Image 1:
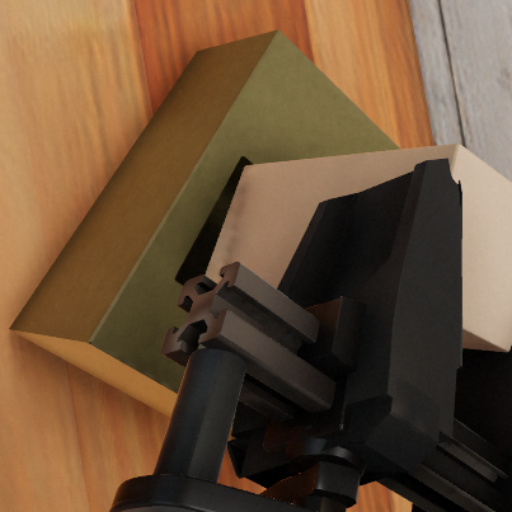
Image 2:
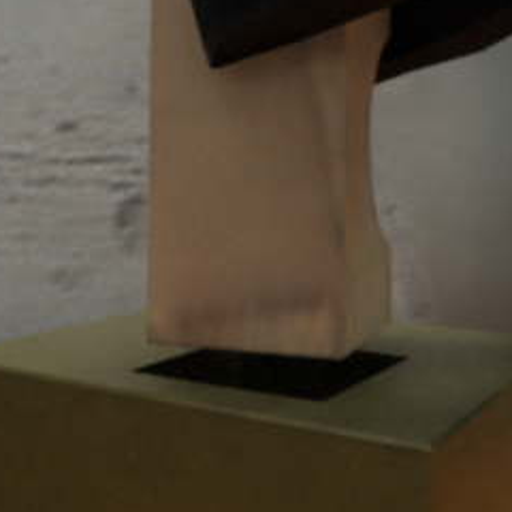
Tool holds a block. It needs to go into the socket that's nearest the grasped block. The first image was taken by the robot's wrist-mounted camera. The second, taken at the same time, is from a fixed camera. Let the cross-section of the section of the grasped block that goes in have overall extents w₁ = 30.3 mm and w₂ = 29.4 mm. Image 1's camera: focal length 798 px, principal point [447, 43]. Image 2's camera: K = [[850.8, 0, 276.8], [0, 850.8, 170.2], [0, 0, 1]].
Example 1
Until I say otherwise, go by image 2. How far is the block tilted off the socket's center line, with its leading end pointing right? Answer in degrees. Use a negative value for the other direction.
0
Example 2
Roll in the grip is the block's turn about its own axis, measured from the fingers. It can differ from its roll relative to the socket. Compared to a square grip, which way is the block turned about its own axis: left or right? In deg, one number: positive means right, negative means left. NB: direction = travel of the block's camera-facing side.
9
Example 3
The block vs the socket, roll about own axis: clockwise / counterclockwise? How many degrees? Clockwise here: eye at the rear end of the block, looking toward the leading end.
9 degrees counterclockwise
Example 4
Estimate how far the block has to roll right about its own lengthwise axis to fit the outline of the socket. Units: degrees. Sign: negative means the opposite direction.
-9
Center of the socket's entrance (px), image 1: [258, 250]
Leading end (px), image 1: [271, 251]
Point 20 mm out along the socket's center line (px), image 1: [314, 251]
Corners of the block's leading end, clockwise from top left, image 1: [244, 164], [335, 216], [297, 336], [194, 292]
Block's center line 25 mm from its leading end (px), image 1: [345, 251]
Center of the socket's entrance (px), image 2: [276, 363]
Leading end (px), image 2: [277, 333]
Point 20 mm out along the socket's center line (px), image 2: [278, 234]
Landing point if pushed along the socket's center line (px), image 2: [276, 363]
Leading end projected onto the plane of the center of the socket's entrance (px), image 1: [258, 251]
